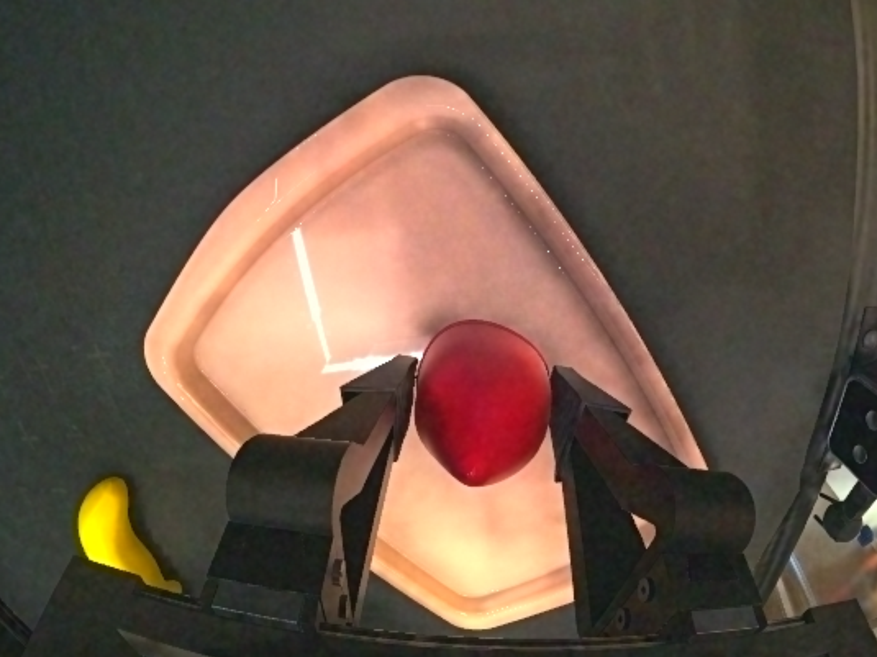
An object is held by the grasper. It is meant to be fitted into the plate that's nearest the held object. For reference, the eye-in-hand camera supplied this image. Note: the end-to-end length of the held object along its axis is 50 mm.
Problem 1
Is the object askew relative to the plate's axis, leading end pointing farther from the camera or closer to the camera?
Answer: farther
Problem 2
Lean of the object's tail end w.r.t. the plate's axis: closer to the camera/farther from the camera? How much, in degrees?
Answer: 6.6 degrees closer
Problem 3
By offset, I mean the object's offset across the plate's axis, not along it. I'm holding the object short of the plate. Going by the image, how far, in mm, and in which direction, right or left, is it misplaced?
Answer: 6.6 mm, right
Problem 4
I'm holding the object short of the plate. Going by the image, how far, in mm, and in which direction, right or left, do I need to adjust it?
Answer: 6.6 mm, left
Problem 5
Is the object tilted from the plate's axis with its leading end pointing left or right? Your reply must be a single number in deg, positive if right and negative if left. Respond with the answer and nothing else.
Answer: -0.5
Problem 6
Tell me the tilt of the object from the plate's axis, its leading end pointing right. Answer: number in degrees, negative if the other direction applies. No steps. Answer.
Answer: -0.5
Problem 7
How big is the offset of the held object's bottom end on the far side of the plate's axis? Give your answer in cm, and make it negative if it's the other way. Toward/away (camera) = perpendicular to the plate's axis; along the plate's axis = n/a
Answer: -3.07
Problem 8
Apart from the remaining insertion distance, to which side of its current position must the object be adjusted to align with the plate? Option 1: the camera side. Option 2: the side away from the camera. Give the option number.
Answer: 2
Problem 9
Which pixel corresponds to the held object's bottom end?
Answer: [480, 383]
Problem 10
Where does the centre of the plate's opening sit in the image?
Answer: [459, 448]
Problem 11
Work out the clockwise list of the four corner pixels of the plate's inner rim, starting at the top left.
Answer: [147, 357], [441, 70], [722, 511], [470, 627]
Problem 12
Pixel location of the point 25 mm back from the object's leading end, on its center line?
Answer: [482, 421]
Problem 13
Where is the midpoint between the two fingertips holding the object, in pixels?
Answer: [483, 381]
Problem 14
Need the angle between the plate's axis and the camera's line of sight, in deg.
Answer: 38.1
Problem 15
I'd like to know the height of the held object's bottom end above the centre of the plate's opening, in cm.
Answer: 0.62
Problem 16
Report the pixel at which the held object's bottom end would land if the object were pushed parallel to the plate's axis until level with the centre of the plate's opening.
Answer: [479, 374]
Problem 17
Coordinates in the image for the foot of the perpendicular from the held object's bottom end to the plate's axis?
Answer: [458, 459]
